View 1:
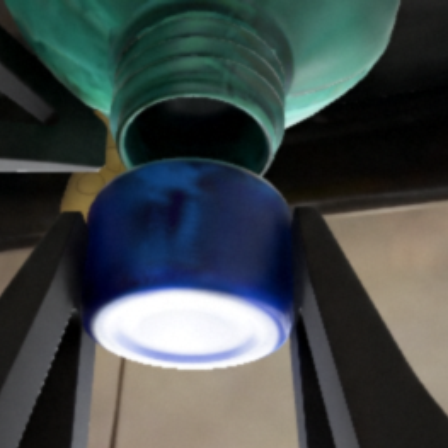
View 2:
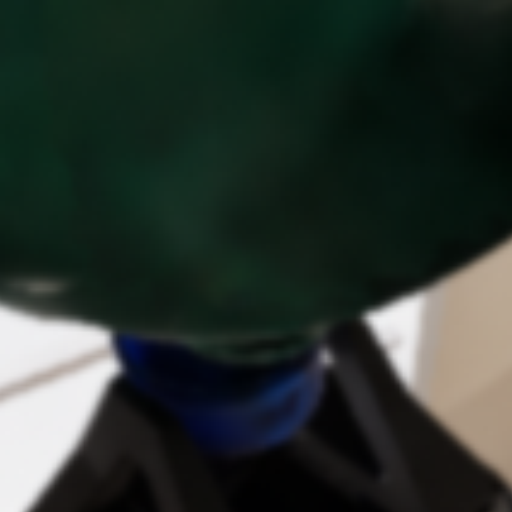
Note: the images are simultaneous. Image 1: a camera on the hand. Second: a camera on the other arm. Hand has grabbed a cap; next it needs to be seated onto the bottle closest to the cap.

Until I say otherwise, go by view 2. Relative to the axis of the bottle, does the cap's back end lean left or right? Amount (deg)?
2° right

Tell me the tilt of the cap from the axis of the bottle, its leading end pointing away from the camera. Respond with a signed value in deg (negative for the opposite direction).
1

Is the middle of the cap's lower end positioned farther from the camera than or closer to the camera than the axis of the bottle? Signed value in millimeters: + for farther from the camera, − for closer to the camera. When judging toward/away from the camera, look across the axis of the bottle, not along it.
5

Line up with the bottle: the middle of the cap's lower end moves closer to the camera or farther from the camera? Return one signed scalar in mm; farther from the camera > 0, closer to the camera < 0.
-5

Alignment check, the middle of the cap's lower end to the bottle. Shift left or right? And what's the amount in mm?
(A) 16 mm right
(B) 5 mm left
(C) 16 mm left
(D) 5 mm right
D

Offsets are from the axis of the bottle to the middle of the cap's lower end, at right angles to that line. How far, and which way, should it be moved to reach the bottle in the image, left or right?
5 mm right
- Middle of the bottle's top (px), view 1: [194, 152]
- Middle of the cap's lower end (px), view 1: [189, 225]
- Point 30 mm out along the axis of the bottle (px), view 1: [184, 314]
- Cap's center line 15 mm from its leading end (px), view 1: [186, 303]
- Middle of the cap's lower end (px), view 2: [216, 312]
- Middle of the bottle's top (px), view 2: [250, 293]
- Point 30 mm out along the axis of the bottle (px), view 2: [258, 403]
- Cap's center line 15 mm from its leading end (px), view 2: [226, 366]
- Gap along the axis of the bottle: 10 mm
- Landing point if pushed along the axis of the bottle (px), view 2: [211, 271]
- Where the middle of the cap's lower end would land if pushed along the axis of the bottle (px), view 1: [192, 180]

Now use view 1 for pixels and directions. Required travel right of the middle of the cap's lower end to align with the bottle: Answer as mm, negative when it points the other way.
0

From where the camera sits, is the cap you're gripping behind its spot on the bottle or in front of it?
Behind

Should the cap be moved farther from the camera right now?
No
